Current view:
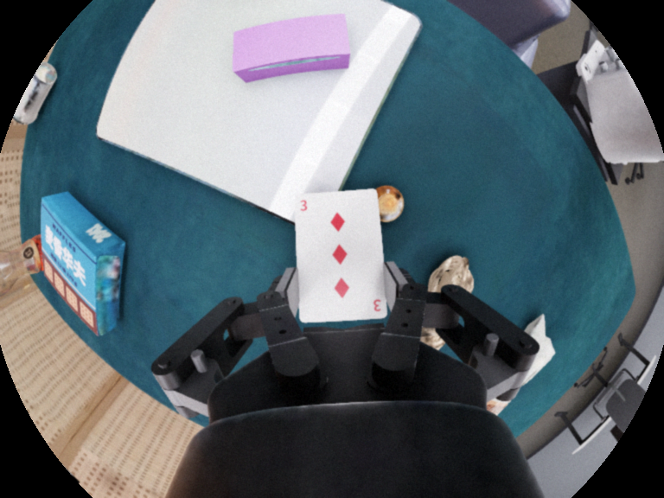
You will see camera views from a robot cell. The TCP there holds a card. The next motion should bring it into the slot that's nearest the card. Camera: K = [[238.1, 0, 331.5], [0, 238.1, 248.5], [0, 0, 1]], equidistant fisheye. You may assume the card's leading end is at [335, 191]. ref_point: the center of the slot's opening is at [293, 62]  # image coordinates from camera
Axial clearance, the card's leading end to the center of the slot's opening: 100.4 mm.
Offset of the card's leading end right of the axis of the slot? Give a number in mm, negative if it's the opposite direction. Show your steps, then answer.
Leading end at [335, 191], slot at [293, 62]
Gap along the axis ≈ 100.4 mm
Pushed straight in, it lands at [324, 58]
Its miss has a component of 31.2 px right
Scale that way ≈ 1.4 px/mm
Offset = 31.2 / 1.4 = 22.3 mm
Answer: +22.3
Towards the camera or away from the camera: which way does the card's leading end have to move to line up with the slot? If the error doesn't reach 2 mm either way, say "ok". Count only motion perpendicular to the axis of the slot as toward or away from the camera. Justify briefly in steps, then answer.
Leading end at [335, 191], slot at [293, 62]
Gap along the axis ≈ 100.4 mm
Pushed straight in, it lands at [324, 58]
Its miss has a component of 2.4 px towards the camera
Scale that way ≈ 0.59 px/mm
Offset = 2.4 / 0.59 = 4.1 mm
Answer: Away
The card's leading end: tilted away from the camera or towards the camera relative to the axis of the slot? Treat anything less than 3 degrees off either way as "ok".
Away
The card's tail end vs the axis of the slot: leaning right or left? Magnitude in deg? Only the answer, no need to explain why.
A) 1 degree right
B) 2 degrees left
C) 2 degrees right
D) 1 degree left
B
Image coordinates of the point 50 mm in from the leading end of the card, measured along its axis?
[340, 263]
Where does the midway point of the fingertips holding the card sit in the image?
[341, 280]
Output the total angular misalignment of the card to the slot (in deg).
26 degrees
